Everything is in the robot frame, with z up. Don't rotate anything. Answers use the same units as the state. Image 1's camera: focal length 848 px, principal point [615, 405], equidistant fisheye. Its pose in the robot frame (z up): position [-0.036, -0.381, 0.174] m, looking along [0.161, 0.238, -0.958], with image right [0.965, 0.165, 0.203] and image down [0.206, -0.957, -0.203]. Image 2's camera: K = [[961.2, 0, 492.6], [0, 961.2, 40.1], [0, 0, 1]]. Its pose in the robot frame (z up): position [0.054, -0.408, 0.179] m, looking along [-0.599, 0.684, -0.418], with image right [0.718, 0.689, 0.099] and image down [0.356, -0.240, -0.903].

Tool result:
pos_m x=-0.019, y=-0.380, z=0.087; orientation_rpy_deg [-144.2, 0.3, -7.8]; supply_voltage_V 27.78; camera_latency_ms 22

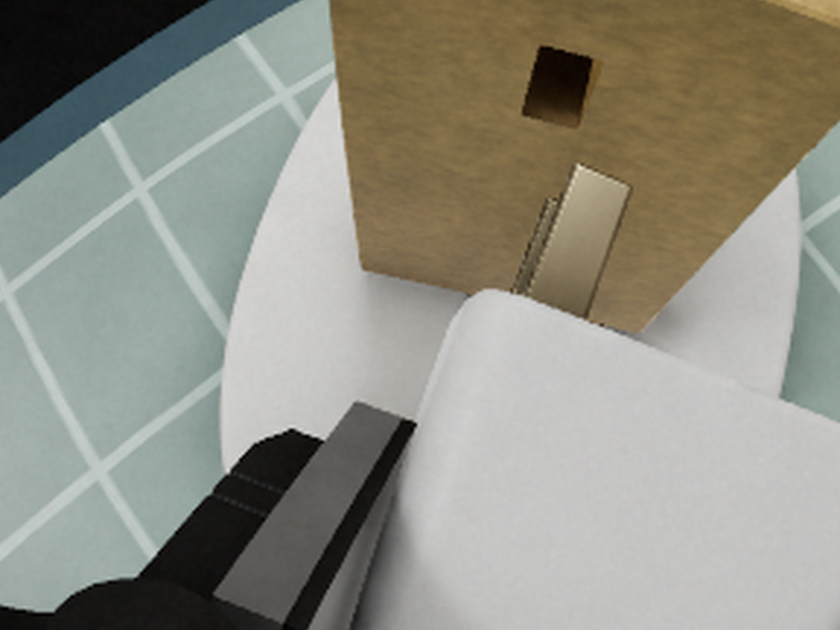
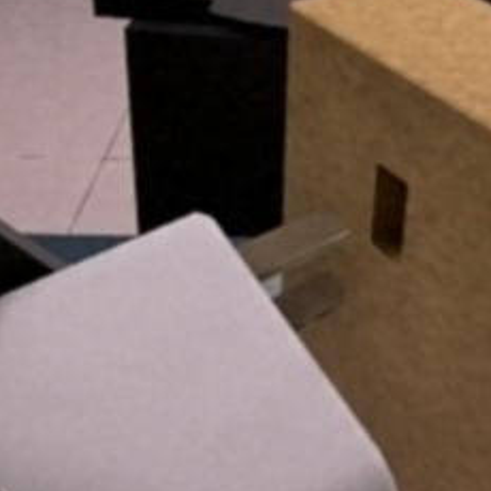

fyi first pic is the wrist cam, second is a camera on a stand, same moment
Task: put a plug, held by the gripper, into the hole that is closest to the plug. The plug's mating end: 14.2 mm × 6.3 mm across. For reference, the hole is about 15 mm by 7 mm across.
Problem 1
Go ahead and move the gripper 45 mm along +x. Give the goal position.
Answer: x=0.026, y=-0.380, z=0.087

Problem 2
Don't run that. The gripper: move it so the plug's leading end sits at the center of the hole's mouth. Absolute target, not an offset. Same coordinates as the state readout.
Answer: x=-0.024, y=-0.367, z=0.085
